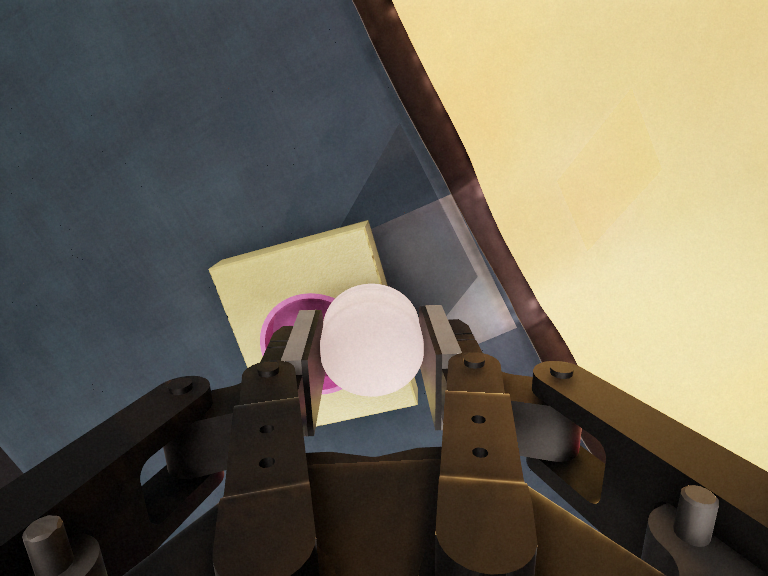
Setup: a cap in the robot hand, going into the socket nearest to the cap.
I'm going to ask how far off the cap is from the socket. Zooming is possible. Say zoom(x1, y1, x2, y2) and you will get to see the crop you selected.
zoom(250, 150, 620, 520)
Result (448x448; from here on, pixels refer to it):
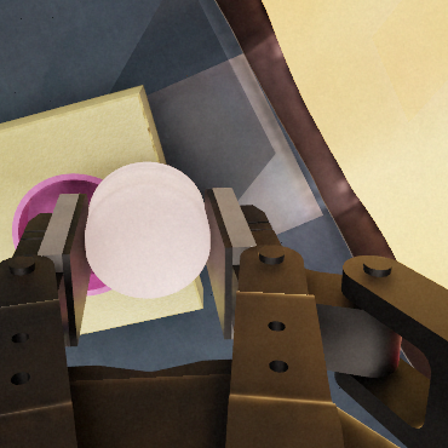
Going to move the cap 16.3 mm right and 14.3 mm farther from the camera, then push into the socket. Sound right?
No. That move goes the wrong way. Tilt the cap's tail end 6 deg left, pivoting on its leading end. Move the cap 16.3 mm left and 14.3 mm farther from the camera. Then push it straight in.
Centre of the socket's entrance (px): (77, 236)
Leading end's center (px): (147, 216)
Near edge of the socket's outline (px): (96, 183)
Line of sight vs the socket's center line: 27 deg
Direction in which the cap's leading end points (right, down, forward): [-0.04, -0.34, 0.94]
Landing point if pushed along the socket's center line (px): (148, 212)
